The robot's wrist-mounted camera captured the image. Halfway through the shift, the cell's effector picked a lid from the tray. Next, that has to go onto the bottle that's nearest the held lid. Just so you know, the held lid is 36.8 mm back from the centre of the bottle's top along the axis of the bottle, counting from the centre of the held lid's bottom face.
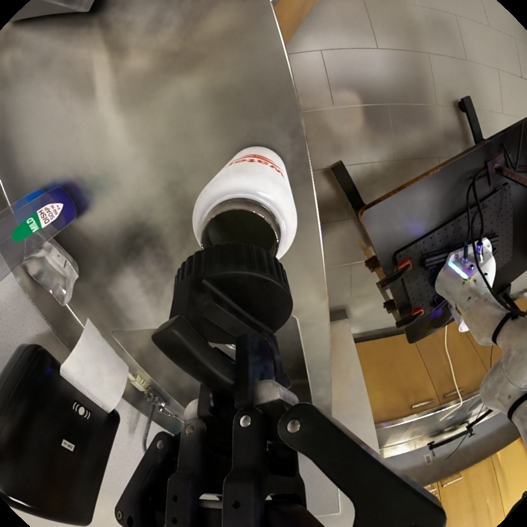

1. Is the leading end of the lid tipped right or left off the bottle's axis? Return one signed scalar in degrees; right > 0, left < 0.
-11

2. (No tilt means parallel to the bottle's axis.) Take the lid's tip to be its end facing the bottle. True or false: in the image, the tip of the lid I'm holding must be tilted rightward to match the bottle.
True

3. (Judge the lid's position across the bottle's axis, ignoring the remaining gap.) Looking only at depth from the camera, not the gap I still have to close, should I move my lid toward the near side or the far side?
Toward the near side.

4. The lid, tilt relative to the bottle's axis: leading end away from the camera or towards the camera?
Towards

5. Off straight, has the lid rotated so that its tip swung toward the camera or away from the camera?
Toward the camera
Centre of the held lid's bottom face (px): [231, 287]
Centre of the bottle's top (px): [238, 245]
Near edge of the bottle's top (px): [247, 208]
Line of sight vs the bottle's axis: 30 deg
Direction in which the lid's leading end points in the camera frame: [-0.13, -0.67, 0.73]
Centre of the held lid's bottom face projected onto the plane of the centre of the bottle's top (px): [238, 255]
